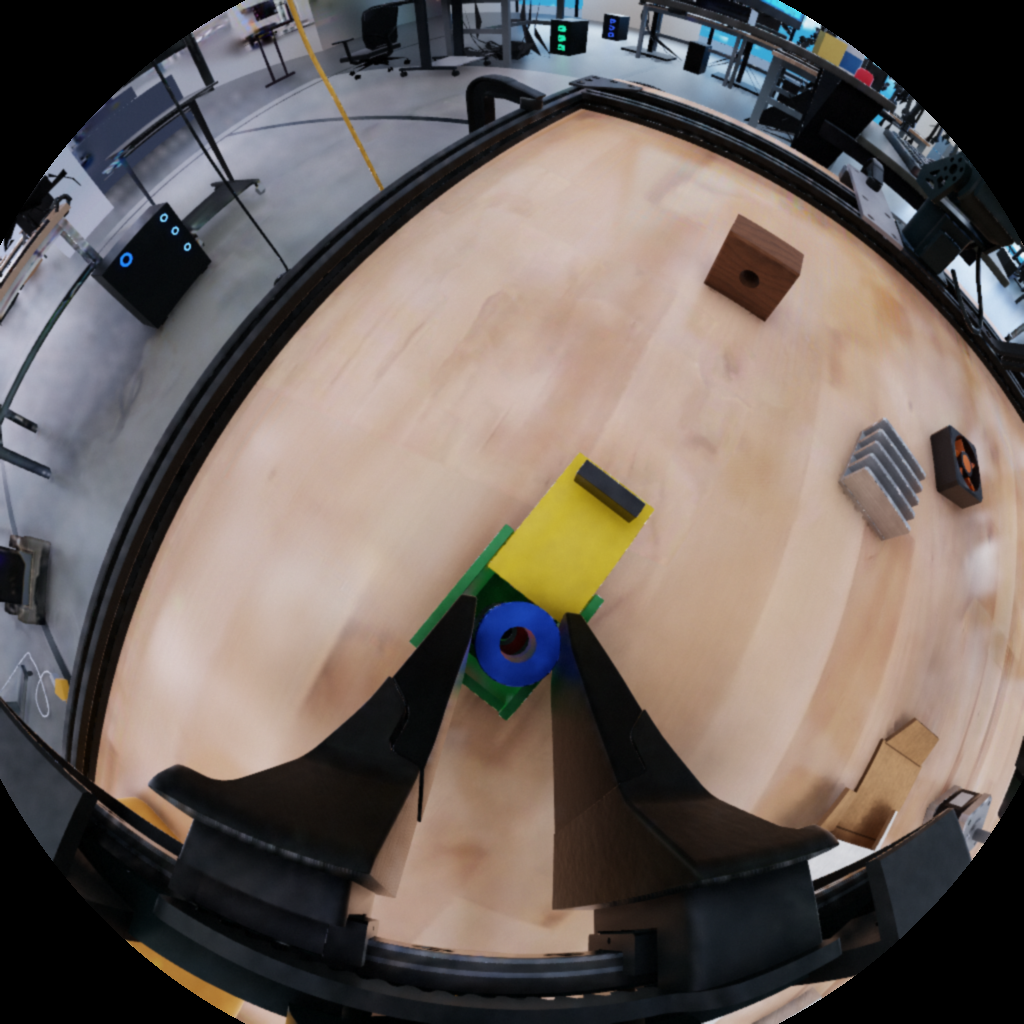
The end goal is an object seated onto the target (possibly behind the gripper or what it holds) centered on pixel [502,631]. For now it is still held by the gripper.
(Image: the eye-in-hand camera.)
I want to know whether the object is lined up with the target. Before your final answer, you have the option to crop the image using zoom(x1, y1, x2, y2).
zoom(460, 570, 610, 720)
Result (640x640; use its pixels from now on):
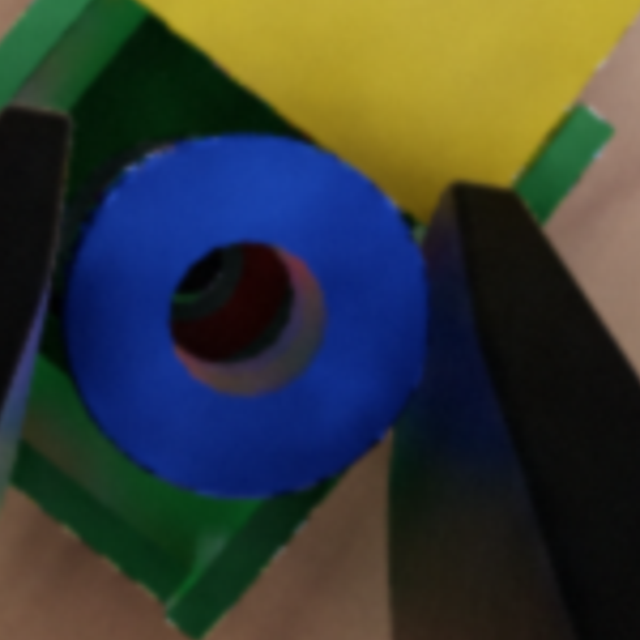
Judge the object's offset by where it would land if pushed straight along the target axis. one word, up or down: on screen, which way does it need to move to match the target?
up
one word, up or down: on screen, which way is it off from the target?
down
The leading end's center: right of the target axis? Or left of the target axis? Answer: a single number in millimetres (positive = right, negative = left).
3.4
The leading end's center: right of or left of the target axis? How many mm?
right, 3.4 mm
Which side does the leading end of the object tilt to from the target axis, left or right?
left
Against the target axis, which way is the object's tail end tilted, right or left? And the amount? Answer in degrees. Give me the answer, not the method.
right, 5.9°
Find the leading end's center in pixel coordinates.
[224, 296]
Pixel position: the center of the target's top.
[181, 261]
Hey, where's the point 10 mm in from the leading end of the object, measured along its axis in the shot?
[241, 312]
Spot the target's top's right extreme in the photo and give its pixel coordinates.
[311, 261]
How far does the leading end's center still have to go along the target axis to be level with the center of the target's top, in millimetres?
Hard to tell from nearly end-on: about 12 to 26 mm. A side view would settle it.
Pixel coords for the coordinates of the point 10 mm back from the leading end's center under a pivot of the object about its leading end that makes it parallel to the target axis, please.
[222, 311]
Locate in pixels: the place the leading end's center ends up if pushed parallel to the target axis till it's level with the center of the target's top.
[228, 272]
